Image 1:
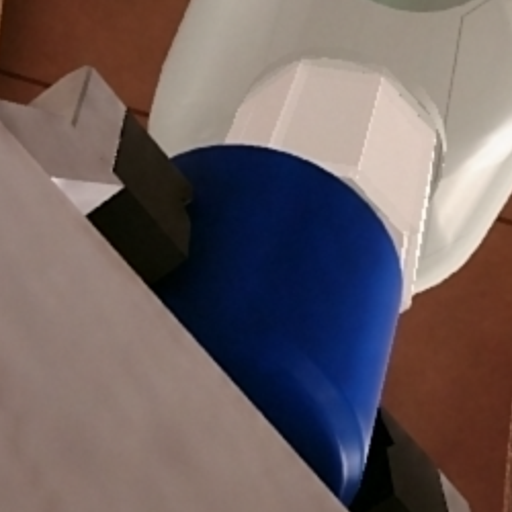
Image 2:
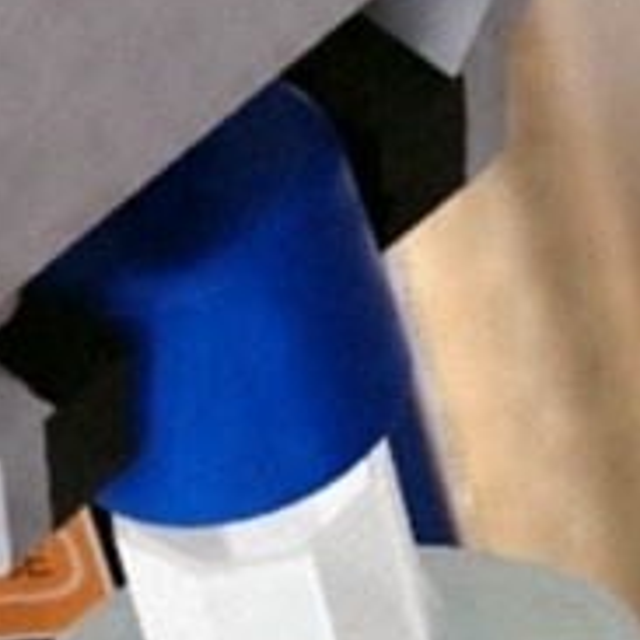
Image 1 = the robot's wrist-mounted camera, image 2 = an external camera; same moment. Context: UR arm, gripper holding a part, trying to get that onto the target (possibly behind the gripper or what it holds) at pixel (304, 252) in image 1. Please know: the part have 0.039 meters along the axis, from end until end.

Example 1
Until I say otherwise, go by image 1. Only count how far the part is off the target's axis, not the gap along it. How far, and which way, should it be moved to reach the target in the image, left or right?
4.0 mm right
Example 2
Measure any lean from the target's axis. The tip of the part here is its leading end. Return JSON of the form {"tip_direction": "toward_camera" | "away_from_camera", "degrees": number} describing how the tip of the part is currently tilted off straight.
{"tip_direction": "toward_camera", "degrees": 4}
